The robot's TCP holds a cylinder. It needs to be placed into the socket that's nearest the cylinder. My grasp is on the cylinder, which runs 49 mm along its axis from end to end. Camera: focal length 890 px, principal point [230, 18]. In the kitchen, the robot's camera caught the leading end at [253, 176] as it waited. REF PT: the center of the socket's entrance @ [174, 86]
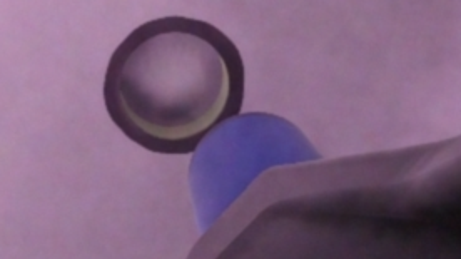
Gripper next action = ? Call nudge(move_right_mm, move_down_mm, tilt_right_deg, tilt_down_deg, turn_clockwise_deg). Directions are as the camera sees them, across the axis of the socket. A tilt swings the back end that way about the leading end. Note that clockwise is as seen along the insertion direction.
nudge(-7.1, -4.2, 1, 1, 0)
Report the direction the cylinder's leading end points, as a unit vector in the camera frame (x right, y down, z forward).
[-0.12, -0.12, 0.99]
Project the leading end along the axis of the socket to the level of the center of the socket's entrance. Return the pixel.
[220, 111]
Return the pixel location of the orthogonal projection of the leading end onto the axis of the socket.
[194, 145]
